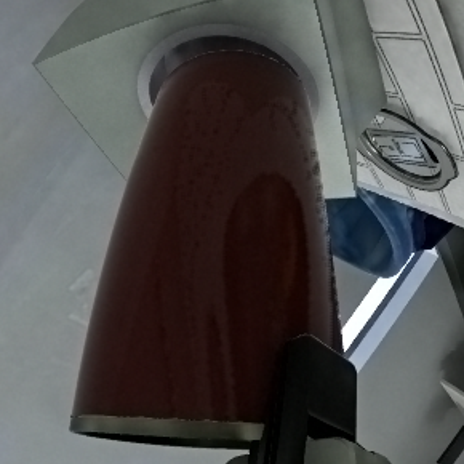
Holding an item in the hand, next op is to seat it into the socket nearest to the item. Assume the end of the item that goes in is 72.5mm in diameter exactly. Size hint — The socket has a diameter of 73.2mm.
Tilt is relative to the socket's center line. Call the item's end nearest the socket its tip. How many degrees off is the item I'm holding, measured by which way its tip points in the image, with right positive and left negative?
-5.2°

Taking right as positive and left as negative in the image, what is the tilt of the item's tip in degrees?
-5.2°

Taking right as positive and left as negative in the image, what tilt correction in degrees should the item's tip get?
5.2°

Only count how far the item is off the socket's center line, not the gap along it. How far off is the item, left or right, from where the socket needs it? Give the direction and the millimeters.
4.0 mm right
